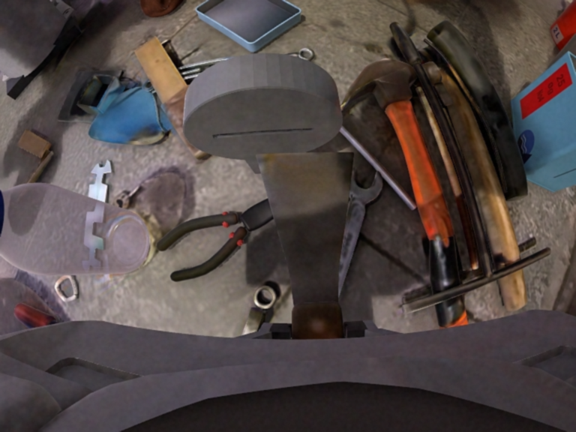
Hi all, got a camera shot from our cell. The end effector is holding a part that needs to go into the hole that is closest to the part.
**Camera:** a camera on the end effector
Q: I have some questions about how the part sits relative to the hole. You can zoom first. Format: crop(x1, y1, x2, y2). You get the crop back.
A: crop(140, 70, 460, 390)
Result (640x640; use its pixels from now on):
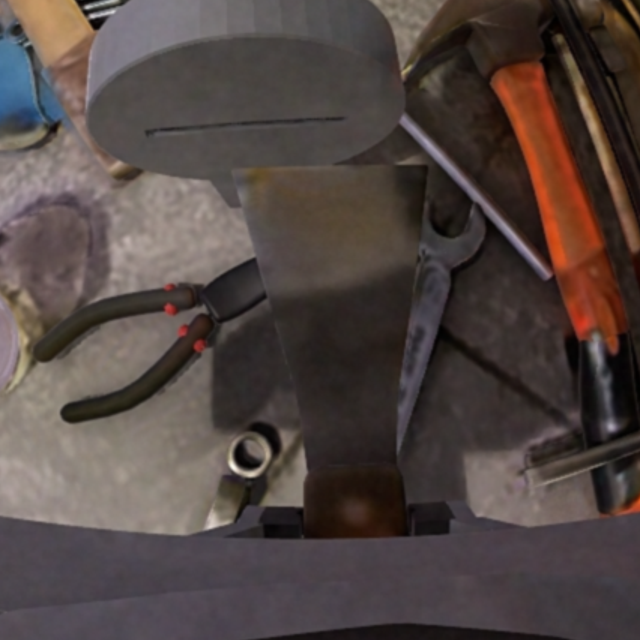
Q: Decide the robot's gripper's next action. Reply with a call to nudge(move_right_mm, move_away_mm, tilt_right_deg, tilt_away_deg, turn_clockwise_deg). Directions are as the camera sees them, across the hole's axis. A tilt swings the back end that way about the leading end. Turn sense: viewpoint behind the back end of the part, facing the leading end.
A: nudge(-26.1, 1.8, 2, 16, 3)
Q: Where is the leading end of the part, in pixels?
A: x=331, y=165
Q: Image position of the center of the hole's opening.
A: x=246, y=125
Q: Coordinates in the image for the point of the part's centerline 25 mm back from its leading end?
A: x=336, y=233
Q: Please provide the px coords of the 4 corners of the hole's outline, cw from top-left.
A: x=143, y=130, x=348, y=117, x=346, y=124, x=147, y=137
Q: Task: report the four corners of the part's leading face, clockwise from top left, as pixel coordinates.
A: x=232, y=168, x=427, y=163, x=426, y=166, x=233, y=170
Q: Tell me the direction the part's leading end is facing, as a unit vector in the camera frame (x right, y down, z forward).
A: [-0.04, -0.91, 0.42]
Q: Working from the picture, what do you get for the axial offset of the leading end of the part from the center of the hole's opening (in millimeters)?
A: 17.5
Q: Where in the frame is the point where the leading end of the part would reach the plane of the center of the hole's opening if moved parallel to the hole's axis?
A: x=325, y=116
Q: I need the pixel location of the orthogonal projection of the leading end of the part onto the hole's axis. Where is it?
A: x=249, y=174
